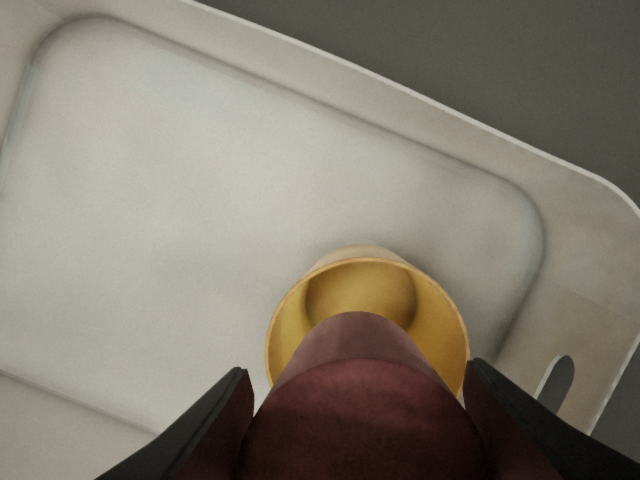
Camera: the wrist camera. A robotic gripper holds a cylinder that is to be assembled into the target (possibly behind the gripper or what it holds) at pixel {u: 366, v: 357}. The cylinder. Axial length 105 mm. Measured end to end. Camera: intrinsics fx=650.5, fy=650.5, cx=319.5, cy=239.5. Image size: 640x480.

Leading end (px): (357, 377)
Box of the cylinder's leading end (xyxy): [290, 310, 424, 445]
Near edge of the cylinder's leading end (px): (351, 311)
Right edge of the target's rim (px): (465, 350)
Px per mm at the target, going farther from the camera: 2.6
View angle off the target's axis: 21.0°
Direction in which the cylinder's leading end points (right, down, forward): [0.05, 0.03, 1.00]
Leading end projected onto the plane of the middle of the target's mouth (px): (355, 348)
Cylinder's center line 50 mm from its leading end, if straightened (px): (361, 455)

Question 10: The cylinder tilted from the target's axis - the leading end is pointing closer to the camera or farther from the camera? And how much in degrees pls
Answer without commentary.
Farther, 12.5°

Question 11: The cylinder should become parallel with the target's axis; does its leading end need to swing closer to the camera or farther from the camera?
Closer

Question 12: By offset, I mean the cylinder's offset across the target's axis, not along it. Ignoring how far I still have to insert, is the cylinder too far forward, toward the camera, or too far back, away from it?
It's too far forward.

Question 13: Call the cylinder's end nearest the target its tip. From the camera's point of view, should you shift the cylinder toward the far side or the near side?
The far side
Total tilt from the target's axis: 12.5°
